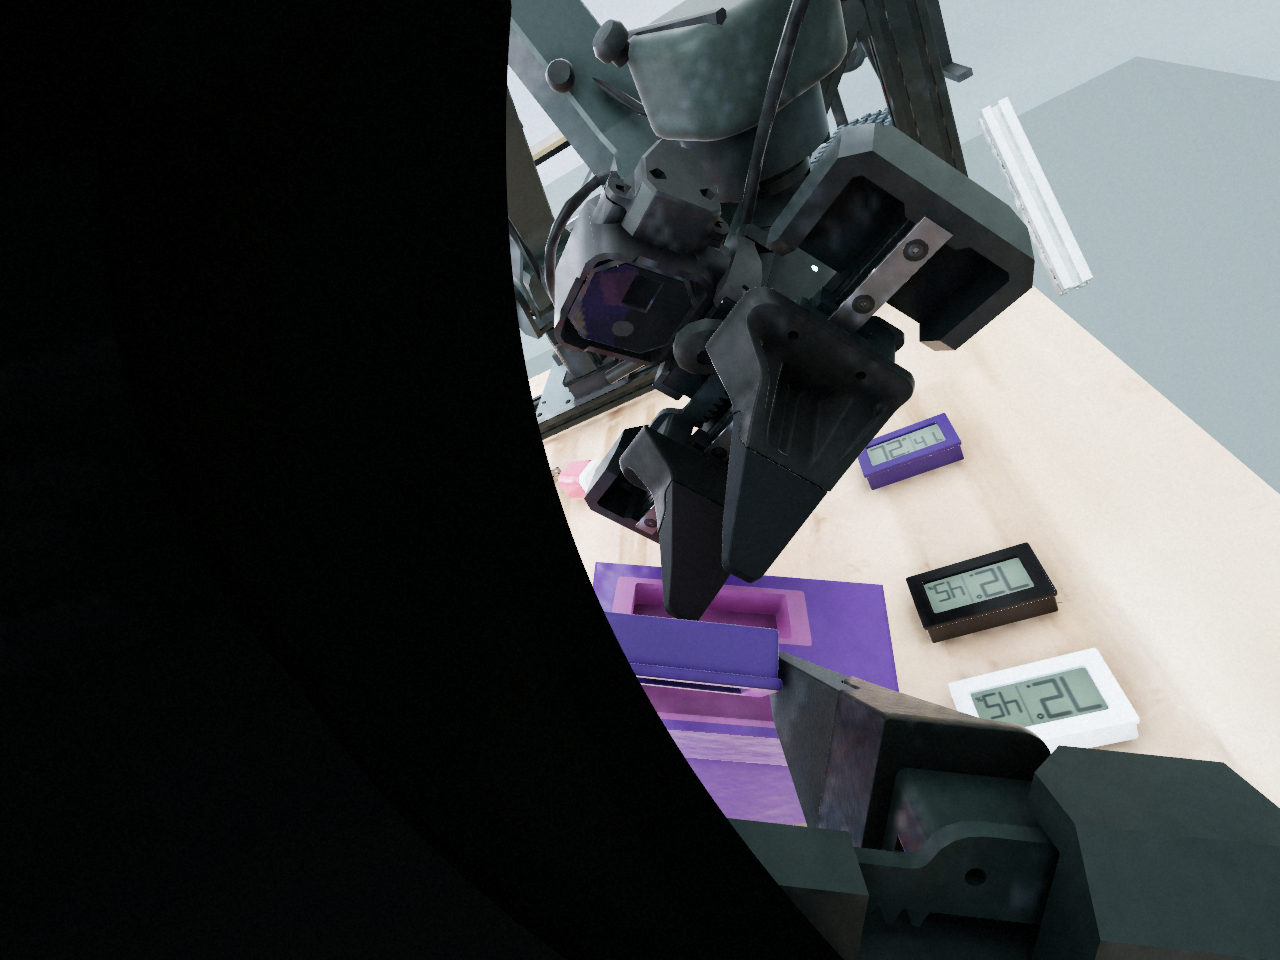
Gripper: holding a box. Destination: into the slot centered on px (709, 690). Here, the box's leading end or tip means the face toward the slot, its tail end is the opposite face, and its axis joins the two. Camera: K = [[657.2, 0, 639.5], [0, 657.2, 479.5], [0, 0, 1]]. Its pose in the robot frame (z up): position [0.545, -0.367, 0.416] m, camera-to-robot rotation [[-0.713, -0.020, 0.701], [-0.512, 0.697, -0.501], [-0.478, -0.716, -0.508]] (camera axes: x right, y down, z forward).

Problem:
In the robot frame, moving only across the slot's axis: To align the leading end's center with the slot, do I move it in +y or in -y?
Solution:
-y
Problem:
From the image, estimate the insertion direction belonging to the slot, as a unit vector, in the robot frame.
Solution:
[0.59, 0.00, -0.81]
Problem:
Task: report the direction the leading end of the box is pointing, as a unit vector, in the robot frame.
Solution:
[0.64, -0.22, -0.74]
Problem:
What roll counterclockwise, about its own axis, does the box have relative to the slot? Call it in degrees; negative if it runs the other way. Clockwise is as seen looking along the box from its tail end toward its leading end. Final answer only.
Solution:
-2
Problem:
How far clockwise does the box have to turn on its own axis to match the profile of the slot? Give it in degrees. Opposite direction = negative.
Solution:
-2
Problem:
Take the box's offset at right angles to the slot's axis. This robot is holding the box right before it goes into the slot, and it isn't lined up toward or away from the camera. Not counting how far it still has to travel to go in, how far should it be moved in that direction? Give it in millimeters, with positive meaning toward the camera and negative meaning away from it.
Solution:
-9.8 mm
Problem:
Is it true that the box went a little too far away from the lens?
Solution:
No
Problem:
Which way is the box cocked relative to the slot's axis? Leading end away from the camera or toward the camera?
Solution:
away
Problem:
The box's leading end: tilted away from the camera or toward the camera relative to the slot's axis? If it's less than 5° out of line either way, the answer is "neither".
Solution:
away
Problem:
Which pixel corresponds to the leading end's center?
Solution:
(664, 660)
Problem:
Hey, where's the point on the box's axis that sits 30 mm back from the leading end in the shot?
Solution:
(667, 648)
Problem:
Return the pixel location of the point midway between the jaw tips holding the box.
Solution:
(667, 649)
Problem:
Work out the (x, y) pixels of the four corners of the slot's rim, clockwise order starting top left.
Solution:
(626, 658), (793, 672), (797, 723), (622, 709)
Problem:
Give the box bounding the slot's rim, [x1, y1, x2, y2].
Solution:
[622, 658, 797, 723]
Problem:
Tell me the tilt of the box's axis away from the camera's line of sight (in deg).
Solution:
6°
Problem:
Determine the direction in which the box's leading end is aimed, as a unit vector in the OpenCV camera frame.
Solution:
[0.01, 0.36, 0.93]
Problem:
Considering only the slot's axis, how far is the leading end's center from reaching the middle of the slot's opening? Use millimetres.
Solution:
41.1 mm
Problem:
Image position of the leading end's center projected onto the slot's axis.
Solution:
(726, 649)
